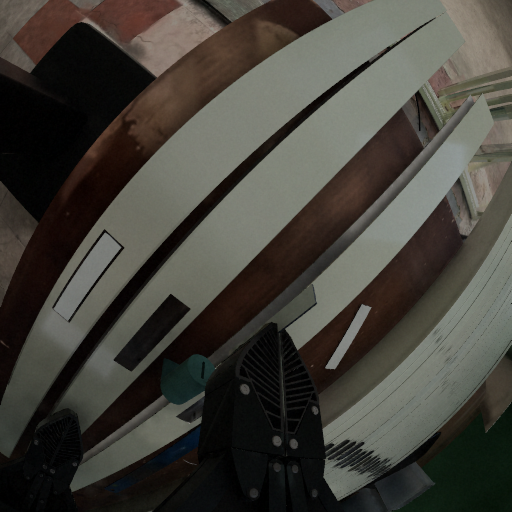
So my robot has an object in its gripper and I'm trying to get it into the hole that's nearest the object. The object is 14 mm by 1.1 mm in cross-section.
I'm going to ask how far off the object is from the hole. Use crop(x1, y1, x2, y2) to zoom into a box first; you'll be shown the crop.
crop(160, 310, 260, 410)
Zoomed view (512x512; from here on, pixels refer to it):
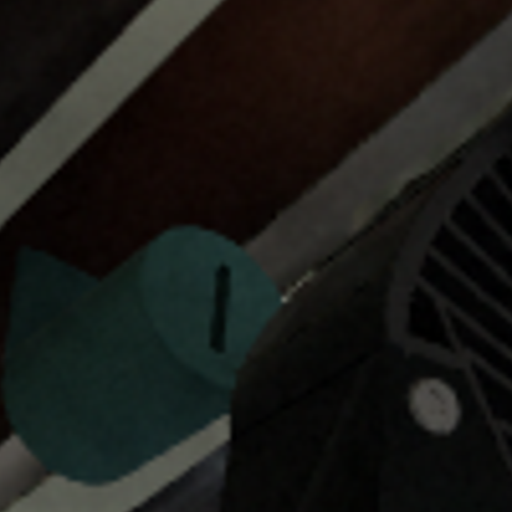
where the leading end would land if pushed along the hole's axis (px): (246, 329)
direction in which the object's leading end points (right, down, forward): [-0.61, 0.65, 0.45]
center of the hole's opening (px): (220, 306)
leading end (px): (350, 256)

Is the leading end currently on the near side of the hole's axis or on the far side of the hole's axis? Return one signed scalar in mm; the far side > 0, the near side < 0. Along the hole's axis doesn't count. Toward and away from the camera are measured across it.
+1

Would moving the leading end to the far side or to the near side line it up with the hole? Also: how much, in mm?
1 mm to the near side
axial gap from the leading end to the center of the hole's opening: 22 mm
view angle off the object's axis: 43 degrees
